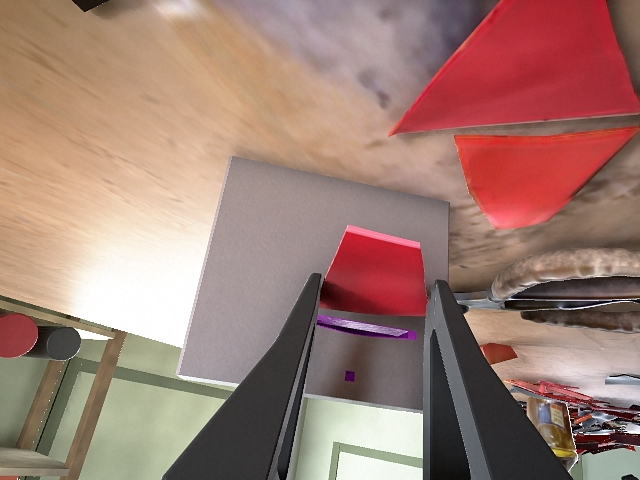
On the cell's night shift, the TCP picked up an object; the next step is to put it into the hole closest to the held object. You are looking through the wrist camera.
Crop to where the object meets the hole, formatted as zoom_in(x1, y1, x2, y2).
zoom_in(220, 110, 520, 410)
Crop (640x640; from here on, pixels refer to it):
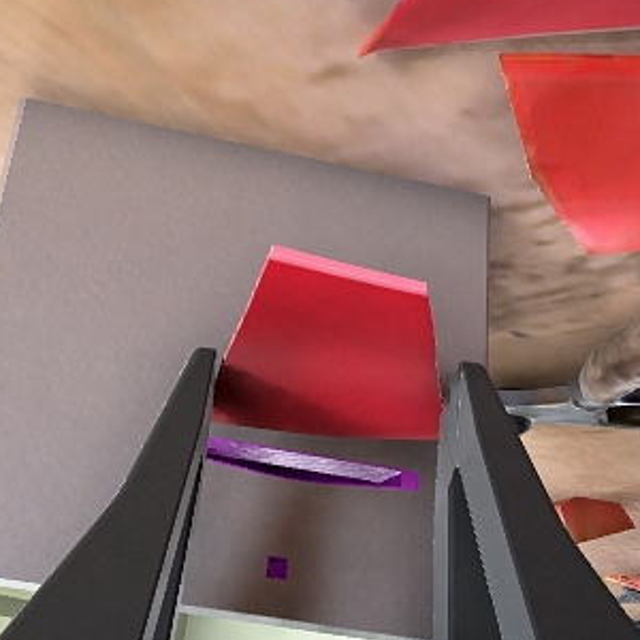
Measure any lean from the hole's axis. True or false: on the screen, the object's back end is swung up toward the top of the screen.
True
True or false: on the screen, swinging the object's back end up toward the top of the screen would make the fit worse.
True
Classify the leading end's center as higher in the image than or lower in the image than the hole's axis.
Higher
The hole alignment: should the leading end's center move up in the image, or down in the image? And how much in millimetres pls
3.6 mm down
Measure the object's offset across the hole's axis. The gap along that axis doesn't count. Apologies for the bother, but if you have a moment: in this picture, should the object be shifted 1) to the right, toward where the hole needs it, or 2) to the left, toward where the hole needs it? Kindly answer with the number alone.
2
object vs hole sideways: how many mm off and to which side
2.7 mm, right
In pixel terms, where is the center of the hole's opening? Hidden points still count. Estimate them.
(287, 464)
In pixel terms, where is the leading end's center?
(320, 430)
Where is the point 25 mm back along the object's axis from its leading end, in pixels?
(328, 361)
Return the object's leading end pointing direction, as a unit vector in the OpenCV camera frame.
[0.05, 0.55, 0.84]
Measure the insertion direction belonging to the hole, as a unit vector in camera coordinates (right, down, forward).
[-0.19, 0.36, 0.91]
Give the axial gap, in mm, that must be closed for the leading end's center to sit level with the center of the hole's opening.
12.4 mm
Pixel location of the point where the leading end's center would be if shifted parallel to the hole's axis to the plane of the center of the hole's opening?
(300, 444)
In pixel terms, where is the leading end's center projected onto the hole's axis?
(306, 451)
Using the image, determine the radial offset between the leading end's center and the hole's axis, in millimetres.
4.5
